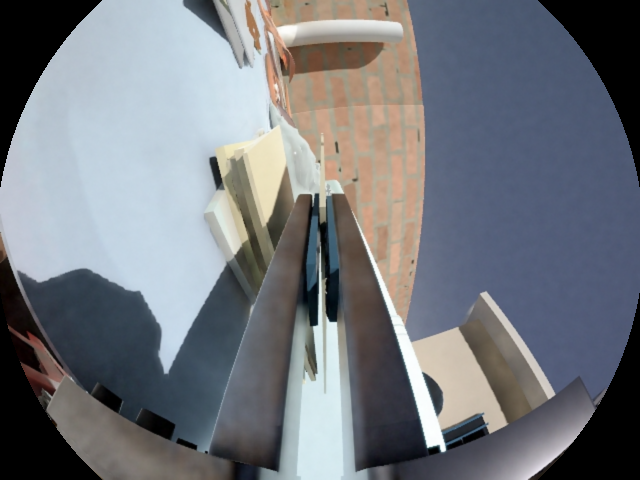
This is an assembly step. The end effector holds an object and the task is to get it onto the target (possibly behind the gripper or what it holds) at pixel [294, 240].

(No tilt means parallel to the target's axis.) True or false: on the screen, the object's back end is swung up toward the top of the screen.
False
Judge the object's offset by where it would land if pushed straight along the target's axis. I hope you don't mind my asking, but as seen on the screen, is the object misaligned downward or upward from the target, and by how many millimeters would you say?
Downward, 23 mm
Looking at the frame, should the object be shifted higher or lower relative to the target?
Higher
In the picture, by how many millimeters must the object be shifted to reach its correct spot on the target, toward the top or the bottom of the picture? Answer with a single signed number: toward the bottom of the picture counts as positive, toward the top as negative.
-23 mm
